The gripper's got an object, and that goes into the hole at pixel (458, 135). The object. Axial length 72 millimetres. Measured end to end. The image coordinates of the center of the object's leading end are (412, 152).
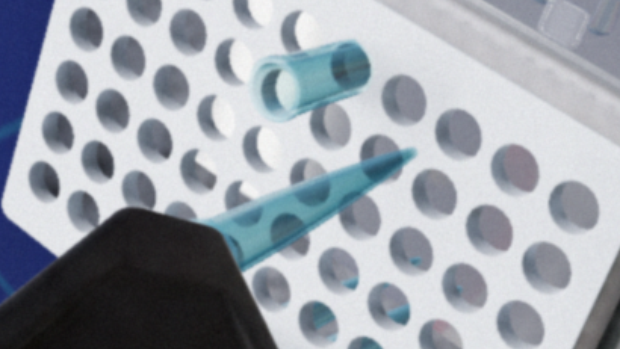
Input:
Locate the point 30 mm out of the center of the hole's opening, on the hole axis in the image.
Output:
(340, 177)
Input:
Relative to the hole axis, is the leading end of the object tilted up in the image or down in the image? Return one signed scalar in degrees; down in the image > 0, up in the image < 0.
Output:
-3
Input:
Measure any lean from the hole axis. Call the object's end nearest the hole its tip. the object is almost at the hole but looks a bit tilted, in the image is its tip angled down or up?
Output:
its tip is angled up.
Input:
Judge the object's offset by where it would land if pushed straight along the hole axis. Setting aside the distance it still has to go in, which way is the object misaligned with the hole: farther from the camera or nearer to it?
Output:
Nearer
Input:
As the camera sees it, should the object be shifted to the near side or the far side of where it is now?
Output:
the far side
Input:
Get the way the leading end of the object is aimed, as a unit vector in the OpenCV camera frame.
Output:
[0.48, -0.21, 0.85]
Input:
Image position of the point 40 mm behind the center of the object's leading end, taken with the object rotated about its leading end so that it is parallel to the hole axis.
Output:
(224, 219)
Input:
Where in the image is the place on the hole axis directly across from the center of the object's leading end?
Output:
(381, 163)
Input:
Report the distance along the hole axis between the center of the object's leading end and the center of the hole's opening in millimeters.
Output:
20.3 mm
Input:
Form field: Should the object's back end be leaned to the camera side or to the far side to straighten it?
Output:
The back end should be leaned 7° to the far side.
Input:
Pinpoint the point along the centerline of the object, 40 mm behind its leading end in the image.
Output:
(261, 228)
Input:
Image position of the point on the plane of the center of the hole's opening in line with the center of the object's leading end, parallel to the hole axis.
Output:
(489, 124)
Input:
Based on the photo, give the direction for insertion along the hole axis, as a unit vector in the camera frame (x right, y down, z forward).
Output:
[0.59, -0.19, 0.79]
